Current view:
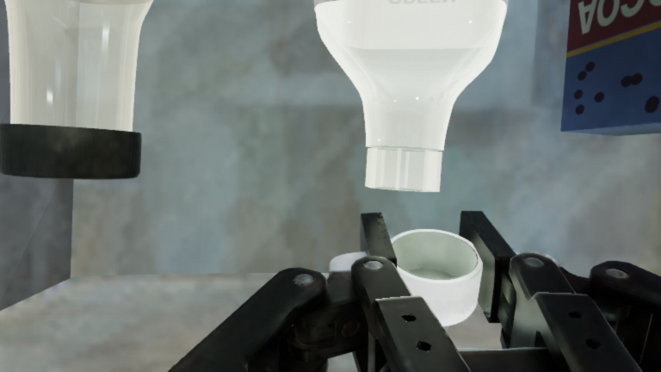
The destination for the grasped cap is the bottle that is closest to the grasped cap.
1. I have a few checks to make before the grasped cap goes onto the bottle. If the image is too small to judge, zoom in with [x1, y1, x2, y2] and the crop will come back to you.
[330, 110, 580, 360]
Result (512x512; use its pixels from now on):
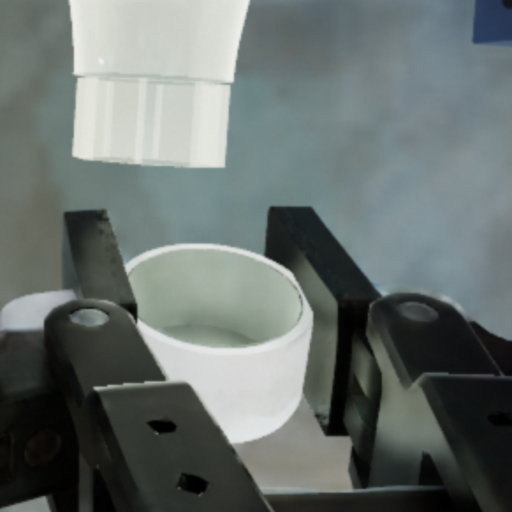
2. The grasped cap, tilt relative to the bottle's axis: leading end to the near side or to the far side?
near side
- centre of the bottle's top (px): [147, 161]
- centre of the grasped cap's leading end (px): [211, 294]
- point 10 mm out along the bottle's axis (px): [142, 221]
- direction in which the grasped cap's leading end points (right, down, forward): [-0.01, -0.90, -0.43]
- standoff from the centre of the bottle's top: 19.1 mm
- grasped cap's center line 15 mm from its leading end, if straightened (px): [204, 390]
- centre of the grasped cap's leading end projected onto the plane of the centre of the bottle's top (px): [220, 170]
